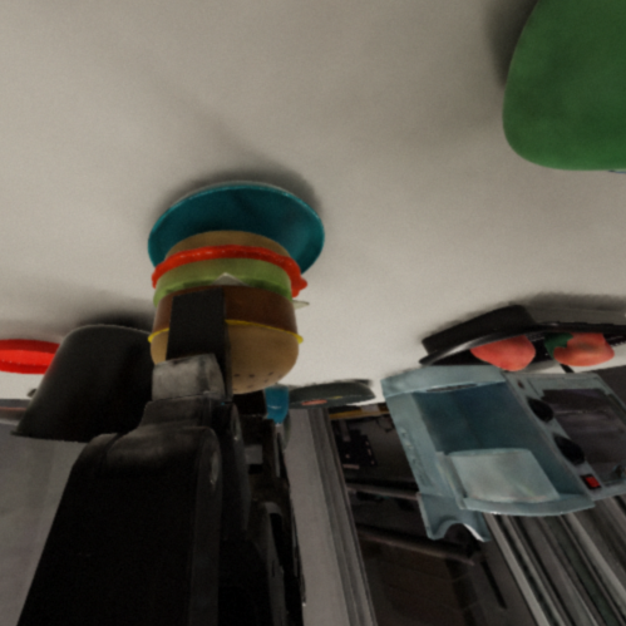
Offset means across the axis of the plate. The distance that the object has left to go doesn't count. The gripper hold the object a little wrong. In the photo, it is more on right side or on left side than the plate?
Left side
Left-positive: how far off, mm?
4.6 mm
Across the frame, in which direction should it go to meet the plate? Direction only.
right
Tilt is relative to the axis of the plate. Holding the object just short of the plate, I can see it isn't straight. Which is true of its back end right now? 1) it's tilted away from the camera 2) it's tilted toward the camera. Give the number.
1
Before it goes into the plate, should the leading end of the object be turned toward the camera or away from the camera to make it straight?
away
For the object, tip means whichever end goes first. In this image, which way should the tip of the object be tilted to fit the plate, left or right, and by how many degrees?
Left, 5 degrees
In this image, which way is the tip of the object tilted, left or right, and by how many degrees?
Right, 5 degrees
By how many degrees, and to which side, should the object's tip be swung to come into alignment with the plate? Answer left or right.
5 degrees, left
